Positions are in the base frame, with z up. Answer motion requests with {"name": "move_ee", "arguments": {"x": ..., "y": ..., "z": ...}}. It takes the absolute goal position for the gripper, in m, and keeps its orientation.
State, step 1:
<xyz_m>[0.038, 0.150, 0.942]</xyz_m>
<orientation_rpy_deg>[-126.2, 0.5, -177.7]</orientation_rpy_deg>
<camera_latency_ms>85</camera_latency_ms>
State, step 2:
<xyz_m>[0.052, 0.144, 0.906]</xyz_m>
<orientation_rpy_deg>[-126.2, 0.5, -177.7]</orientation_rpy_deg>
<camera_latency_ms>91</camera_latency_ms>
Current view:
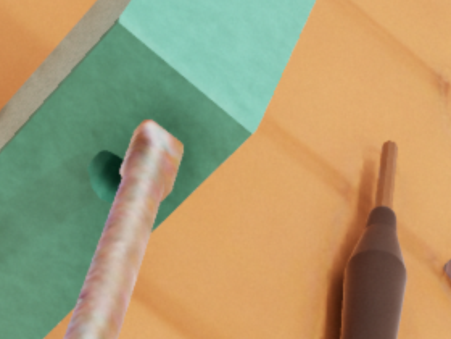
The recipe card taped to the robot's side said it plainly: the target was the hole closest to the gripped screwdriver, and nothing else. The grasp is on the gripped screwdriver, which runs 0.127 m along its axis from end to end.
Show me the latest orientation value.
[-126.2, 0.5, -177.7]
